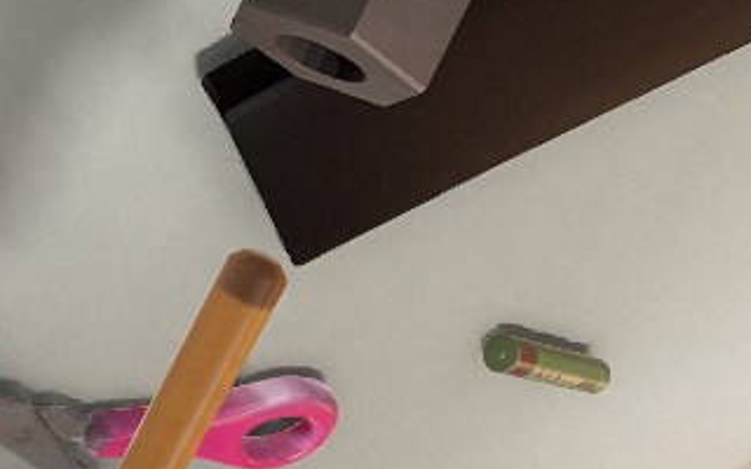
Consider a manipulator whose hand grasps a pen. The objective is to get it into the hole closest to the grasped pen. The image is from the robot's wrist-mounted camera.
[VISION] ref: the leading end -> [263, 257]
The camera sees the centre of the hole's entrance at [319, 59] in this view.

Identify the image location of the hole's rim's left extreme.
[273, 38]

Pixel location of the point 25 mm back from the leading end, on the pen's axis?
[169, 435]

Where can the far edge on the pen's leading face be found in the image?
[266, 250]

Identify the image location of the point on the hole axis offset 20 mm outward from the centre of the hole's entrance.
[240, 218]

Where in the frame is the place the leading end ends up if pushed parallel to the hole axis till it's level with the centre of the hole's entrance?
[356, 70]

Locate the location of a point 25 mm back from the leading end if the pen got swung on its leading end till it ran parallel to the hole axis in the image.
[164, 454]

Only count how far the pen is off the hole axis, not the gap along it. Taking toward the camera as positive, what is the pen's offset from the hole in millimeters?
2 mm

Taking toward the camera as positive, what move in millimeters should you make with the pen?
-2 mm

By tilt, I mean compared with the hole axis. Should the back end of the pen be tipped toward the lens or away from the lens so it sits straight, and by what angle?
Toward the lens, 15°

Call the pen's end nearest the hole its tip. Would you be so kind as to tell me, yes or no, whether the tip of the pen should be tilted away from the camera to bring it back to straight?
Yes
